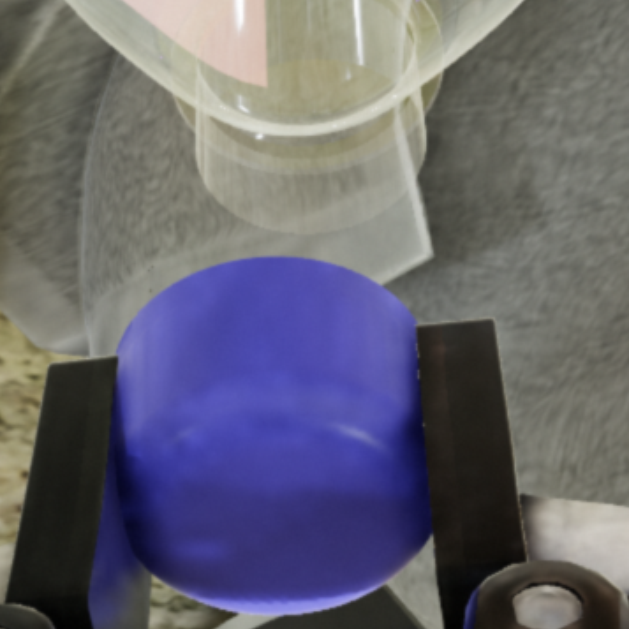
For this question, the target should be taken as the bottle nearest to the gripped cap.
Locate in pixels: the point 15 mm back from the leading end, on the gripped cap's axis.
(276, 487)
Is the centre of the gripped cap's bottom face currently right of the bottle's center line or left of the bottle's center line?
left
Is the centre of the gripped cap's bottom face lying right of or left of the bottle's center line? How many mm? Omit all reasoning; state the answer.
5.0 mm left
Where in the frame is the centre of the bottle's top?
(310, 151)
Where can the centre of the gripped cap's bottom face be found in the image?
(270, 377)
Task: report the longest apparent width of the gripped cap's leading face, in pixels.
317
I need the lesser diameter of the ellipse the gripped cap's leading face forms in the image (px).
231
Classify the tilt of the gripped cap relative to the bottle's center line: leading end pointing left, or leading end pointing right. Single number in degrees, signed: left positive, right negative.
+1
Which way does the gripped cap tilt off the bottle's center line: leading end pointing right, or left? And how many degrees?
1° left
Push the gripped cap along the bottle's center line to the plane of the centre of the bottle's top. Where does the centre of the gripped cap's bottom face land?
(265, 151)
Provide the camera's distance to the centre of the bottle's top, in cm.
20.0 cm
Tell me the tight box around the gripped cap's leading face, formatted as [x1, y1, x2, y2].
[113, 254, 429, 485]
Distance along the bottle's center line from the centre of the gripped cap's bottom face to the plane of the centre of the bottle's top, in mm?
33.7 mm
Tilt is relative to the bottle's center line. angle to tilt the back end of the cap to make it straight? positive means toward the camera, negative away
-5°
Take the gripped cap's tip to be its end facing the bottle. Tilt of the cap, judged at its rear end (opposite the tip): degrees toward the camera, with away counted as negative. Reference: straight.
5°
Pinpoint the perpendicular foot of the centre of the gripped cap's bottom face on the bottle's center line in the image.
(321, 377)
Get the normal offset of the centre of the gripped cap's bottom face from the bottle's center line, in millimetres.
5.0
